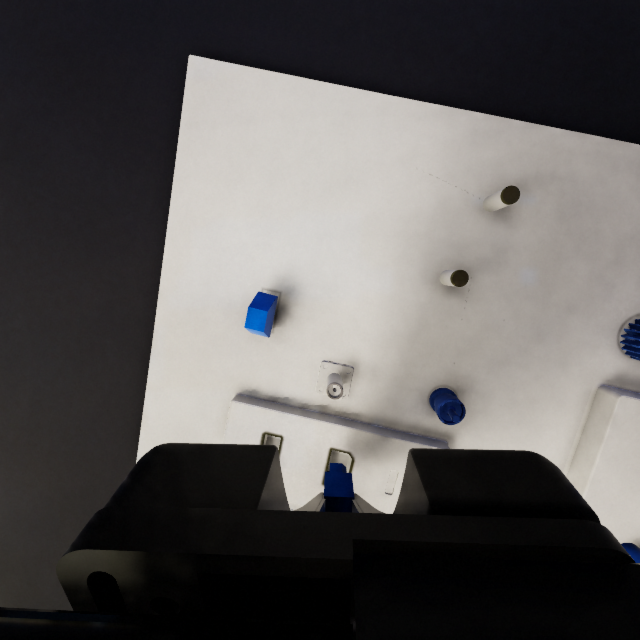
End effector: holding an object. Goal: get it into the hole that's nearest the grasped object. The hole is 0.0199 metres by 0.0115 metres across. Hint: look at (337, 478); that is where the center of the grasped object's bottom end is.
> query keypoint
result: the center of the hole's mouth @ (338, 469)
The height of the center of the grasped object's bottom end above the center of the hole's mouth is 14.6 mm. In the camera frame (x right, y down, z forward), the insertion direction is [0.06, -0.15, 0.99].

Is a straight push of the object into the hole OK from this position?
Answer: Not yet. Roll the object 11.5° clockwise, as seen from its tail end. Move the object 4.7 mm away from the camera. Then slide it straight in.
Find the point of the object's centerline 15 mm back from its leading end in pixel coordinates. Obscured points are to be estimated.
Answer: (338, 501)
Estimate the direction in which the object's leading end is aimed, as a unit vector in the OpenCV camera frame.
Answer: [0.04, -0.16, 0.99]
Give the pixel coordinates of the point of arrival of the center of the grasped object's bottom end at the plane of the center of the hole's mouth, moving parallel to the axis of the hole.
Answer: (338, 461)
